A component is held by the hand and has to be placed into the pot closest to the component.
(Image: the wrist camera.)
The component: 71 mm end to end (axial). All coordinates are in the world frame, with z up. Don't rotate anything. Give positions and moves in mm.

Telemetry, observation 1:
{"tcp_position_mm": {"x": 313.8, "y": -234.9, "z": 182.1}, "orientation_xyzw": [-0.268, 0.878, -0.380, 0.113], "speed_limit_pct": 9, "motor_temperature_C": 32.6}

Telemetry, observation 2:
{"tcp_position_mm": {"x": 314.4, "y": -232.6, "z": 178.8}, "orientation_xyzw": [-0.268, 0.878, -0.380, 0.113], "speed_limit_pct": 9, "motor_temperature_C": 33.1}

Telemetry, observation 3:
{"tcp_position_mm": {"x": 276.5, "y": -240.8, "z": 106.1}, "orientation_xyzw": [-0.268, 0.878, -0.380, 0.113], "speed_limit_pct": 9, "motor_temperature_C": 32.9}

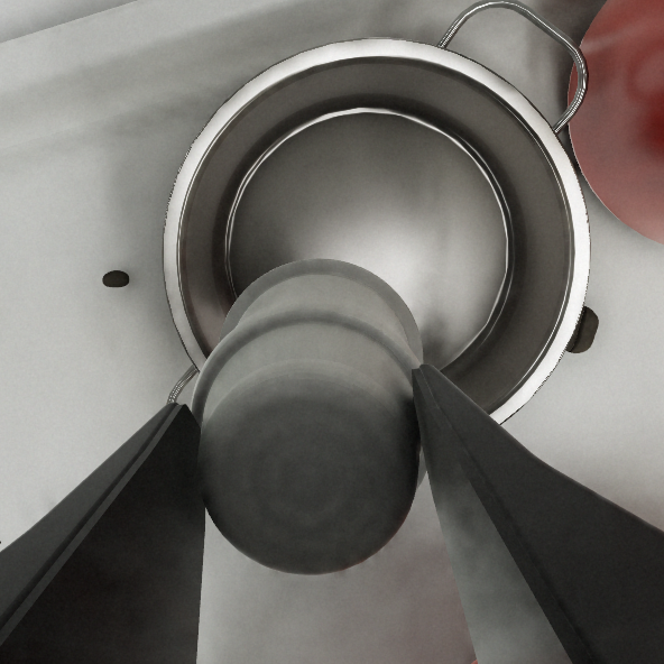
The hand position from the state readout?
{"x": 276.5, "y": -240.8, "z": 106.1}
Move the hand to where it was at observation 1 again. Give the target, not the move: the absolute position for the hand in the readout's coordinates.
{"x": 313.8, "y": -234.9, "z": 182.1}
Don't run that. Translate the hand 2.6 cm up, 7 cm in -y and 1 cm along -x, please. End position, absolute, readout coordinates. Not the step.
{"x": 266.5, "y": -310.8, "z": 132.1}
